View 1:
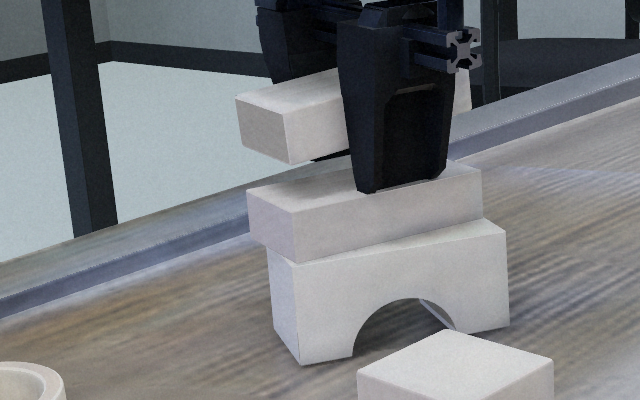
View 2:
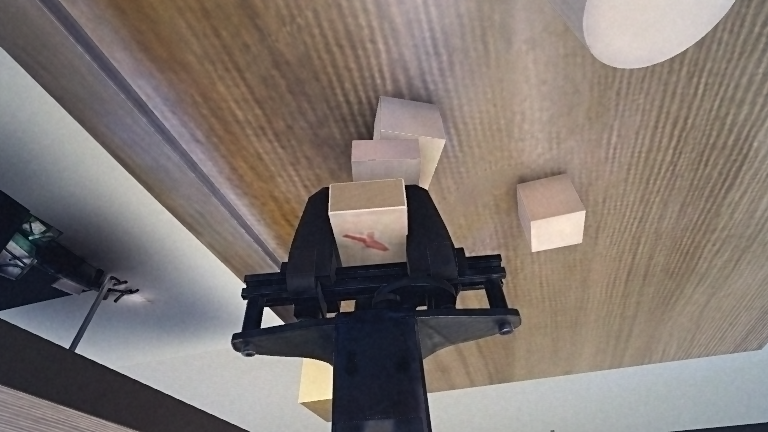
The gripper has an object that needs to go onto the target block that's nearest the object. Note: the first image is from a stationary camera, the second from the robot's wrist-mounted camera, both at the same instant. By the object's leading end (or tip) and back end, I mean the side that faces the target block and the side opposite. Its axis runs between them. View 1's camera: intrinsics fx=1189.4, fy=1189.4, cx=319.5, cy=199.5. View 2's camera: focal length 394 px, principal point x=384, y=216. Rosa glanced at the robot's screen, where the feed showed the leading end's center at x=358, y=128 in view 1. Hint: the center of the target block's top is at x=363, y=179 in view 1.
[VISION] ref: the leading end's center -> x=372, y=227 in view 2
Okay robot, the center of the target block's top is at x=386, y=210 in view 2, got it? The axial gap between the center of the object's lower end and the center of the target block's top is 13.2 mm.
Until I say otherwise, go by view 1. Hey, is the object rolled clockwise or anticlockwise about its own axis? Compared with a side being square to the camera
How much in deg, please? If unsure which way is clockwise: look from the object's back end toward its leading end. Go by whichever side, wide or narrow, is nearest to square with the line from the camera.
Anticlockwise, 30.9°
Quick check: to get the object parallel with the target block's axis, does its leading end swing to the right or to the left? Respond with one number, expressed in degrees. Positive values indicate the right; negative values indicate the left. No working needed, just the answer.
-3.0
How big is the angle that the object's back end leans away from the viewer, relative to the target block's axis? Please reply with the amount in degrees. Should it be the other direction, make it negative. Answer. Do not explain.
-3.8
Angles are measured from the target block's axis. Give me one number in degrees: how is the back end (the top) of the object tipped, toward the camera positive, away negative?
+3.8°
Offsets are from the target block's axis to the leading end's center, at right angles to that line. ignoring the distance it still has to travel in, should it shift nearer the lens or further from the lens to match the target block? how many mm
nearer the lens, 7 mm
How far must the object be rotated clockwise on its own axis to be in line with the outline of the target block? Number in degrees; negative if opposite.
2.7
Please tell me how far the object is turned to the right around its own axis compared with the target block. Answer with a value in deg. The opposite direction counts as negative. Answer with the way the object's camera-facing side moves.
2.7
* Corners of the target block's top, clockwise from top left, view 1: x=243, y=189, x=425, y=151, x=483, y=169, x=291, y=212
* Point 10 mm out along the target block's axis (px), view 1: x=361, y=145
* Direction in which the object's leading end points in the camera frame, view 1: [0.13, 0.93, 0.33]
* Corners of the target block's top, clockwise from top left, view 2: x=350, y=160, x=422, y=158, x=415, y=249, x=358, y=250
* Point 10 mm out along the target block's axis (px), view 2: x=387, y=225
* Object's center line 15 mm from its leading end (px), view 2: x=374, y=255
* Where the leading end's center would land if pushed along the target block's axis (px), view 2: x=372, y=206
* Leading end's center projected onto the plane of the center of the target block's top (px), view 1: x=361, y=173
